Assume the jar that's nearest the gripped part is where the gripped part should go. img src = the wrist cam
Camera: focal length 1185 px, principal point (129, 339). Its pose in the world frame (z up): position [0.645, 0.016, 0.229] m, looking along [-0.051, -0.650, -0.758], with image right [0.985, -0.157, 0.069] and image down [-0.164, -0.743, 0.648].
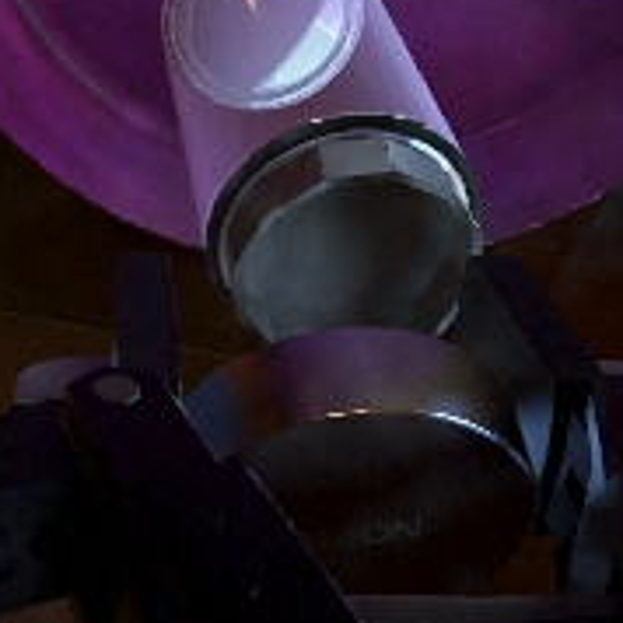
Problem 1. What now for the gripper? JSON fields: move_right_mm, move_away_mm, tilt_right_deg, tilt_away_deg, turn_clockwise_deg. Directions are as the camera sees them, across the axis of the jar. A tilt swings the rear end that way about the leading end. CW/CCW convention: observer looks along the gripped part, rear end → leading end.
{"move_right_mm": 9.8, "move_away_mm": 5.0, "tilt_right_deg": 4, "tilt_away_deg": -4, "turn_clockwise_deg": 0}
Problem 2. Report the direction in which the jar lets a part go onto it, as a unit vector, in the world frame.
[0.00, 0.00, -1.00]
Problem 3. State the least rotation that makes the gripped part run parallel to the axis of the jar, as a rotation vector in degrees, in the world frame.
[-4, 4, 0]
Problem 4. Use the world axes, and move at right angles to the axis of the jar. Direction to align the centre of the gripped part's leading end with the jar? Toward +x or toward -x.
+x
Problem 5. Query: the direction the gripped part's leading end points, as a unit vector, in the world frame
[0.06, 0.08, -1.00]
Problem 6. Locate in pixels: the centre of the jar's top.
(358, 278)
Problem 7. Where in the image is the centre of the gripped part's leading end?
(336, 449)
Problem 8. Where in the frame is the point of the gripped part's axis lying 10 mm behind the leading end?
(348, 515)
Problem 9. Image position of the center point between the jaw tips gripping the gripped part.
(303, 317)
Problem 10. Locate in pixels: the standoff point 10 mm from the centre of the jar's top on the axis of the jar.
(373, 321)
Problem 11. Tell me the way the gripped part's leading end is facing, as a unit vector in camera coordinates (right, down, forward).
[-0.02, -0.71, 0.70]
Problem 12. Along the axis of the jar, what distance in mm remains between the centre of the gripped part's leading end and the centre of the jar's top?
36.0 mm
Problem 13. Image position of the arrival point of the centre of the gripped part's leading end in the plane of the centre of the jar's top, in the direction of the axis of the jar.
(286, 273)
